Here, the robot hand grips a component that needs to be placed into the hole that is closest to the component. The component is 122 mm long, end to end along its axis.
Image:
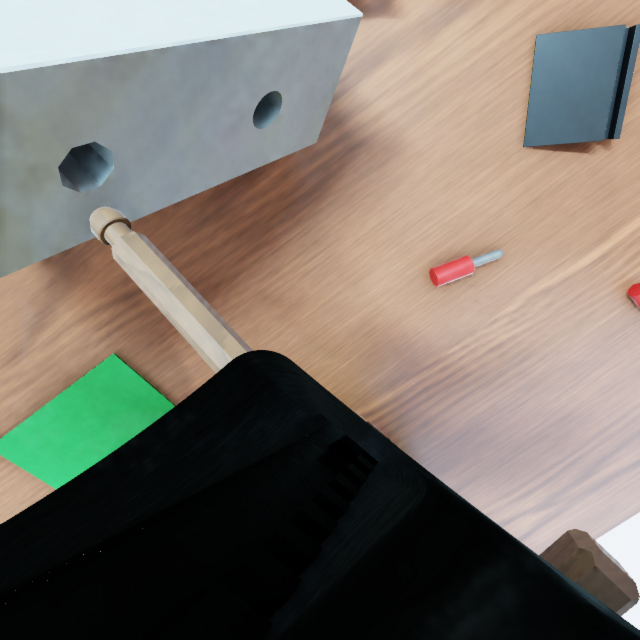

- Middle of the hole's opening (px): (87, 168)
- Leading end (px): (101, 216)
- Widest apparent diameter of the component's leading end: 31 px
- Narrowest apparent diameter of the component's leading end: 23 px
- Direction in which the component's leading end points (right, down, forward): [-0.69, -0.68, 0.25]
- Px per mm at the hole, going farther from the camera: 3.2
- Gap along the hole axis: 16 mm
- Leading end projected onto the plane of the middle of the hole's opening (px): (60, 174)
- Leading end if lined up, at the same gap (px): (127, 208)
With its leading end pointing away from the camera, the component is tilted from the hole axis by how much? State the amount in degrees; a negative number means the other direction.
5.7
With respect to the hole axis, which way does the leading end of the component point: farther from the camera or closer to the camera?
Farther
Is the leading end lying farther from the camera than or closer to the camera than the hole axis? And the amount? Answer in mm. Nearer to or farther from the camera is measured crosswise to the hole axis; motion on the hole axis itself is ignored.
Closer, 4 mm
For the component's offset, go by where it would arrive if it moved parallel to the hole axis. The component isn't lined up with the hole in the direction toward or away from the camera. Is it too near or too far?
Too near
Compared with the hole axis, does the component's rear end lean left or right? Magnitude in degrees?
Left, 1.3°
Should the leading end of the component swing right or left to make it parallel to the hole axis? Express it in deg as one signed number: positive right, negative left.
-1.3
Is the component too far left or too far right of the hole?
left
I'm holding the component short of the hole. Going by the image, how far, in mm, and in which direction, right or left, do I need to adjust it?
6 mm, right
